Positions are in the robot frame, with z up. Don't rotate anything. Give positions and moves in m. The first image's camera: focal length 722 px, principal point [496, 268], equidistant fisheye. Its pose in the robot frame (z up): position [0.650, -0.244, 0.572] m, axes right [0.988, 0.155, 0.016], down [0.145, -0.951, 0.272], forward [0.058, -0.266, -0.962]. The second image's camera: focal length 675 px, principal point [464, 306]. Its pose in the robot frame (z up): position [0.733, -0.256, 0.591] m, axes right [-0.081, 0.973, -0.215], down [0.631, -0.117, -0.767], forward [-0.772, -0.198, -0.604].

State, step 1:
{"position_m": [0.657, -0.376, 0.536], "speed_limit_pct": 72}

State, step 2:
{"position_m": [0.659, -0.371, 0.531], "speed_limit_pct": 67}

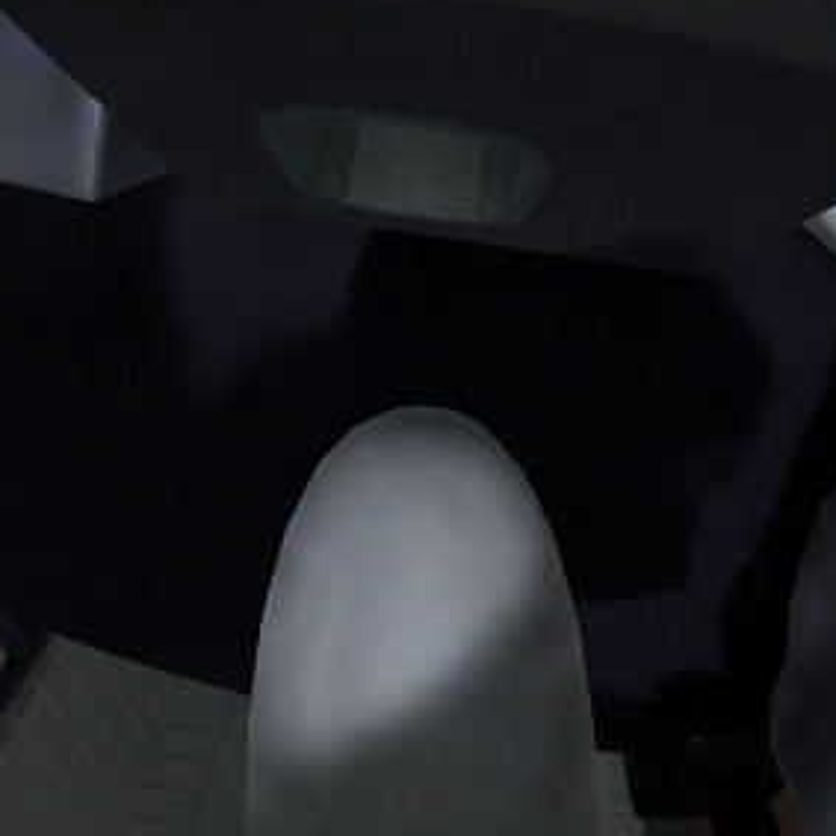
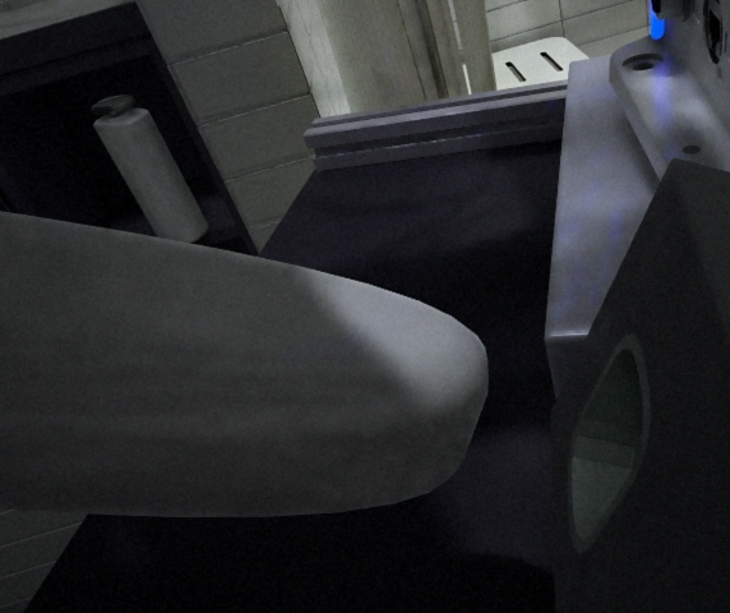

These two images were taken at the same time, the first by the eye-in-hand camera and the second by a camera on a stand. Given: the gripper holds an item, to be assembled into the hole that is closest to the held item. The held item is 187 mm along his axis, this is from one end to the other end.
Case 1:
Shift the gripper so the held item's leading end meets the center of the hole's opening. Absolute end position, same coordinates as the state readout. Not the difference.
[0.652, -0.349, 0.511]

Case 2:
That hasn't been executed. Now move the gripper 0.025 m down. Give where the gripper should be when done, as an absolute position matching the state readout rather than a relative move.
[0.659, -0.371, 0.506]

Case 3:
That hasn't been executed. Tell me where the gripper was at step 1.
[0.657, -0.376, 0.536]
